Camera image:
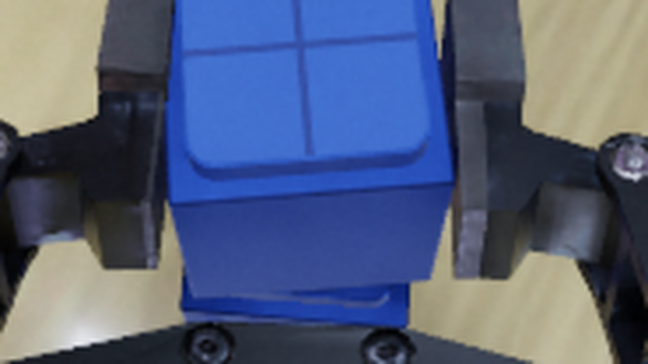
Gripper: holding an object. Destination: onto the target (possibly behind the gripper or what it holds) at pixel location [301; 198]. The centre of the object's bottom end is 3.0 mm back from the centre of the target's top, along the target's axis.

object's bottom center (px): [302, 176]
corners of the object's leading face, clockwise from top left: [180, 78], [405, 61], [432, 281], [191, 299]
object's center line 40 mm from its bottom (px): [300, 56]
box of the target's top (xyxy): [193, 98, 404, 304]
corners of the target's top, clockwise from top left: [213, 98], [404, 112], [394, 304], [193, 288]
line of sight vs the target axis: 14 deg
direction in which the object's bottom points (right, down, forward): [0.03, 0.43, 0.90]
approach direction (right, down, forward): [0.04, 0.37, 0.93]
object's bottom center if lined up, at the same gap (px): [301, 192]
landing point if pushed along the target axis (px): [302, 182]

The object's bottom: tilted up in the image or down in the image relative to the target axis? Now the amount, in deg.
down, 4 deg

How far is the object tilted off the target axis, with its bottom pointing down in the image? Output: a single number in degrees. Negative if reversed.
+4

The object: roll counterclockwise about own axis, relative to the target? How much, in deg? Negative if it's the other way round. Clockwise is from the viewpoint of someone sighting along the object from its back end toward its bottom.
+9

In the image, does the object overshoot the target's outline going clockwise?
No.

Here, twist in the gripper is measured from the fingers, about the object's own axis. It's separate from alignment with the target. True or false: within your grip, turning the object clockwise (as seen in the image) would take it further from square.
False

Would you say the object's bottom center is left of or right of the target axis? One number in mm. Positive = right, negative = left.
+0.1

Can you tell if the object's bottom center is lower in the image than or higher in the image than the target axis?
higher

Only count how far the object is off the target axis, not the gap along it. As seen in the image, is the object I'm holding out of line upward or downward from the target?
upward
